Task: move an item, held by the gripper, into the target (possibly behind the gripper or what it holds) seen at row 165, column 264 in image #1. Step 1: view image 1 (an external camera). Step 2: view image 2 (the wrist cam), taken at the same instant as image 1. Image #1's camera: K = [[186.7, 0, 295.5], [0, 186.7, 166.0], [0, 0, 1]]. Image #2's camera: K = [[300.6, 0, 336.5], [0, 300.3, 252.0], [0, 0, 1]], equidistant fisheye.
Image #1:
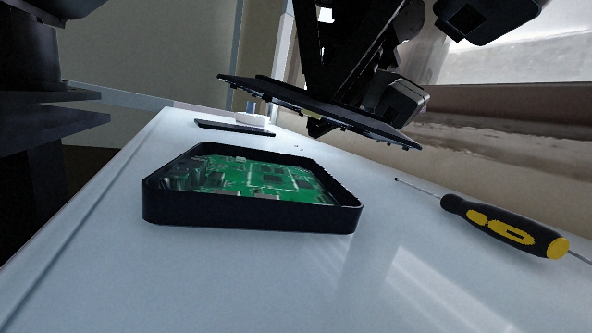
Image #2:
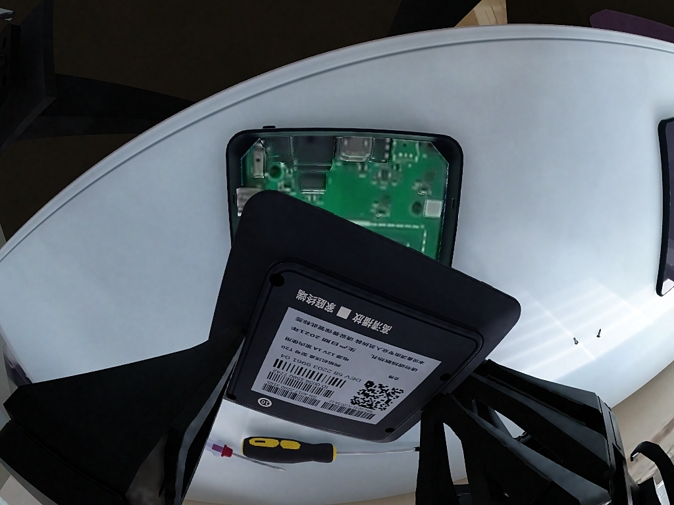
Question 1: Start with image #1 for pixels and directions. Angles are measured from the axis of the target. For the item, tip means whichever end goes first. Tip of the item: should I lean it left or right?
Right.

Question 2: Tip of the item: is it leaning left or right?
Left.

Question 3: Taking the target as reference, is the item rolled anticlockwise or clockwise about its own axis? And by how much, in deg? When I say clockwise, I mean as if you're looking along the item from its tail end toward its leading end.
23 degrees clockwise

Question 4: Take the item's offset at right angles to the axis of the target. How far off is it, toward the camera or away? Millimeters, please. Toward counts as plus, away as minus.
-8.2 mm
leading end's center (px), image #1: (317, 121)
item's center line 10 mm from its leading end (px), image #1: (322, 107)
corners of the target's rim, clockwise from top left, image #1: (135, 186), (203, 140), (311, 158), (368, 208)
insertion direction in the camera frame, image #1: [-0.21, 0.94, 0.25]
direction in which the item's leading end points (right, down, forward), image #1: [-0.33, 0.91, 0.24]
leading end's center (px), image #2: (344, 357)
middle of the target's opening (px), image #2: (343, 247)
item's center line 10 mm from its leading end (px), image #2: (344, 375)
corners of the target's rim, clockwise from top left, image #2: (227, 134), (462, 139), (435, 339), (245, 336)
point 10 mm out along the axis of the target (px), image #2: (343, 254)
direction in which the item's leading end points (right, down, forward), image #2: [0.04, -0.45, 0.89]
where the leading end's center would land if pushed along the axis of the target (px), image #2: (343, 308)
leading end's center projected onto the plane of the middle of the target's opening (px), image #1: (306, 171)

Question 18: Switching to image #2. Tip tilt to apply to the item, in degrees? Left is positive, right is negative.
+2°

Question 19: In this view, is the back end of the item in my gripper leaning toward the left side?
Yes
